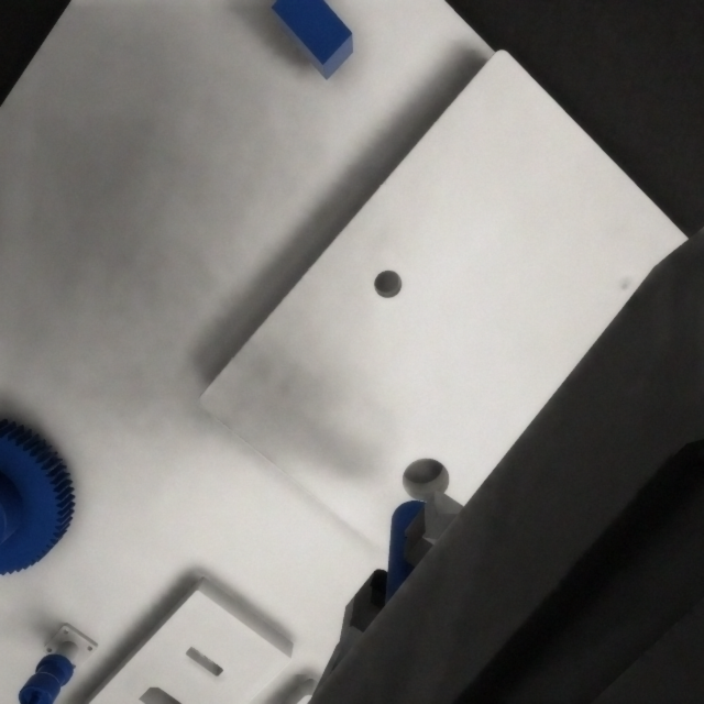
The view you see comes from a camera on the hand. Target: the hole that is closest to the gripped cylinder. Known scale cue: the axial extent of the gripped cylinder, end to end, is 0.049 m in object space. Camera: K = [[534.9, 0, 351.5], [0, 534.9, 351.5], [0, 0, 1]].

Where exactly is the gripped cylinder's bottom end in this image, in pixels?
(415, 522)
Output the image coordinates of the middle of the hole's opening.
(425, 480)
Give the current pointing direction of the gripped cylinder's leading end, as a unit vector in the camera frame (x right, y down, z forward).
[0.11, -0.18, 0.98]
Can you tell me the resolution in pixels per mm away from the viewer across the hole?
2.5
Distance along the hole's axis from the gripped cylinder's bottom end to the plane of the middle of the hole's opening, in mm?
21 mm
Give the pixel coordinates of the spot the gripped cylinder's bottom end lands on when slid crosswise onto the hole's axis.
(433, 510)
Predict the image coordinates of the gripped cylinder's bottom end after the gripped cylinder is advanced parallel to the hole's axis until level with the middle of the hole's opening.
(409, 490)
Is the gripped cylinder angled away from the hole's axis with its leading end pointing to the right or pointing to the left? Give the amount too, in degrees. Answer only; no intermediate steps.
right, 4°
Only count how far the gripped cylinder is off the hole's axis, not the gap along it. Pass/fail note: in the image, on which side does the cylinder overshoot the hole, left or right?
Left
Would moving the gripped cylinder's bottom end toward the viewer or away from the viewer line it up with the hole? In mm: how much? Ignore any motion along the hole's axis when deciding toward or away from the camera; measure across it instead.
toward, 3 mm
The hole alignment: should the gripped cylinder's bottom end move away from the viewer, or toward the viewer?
toward
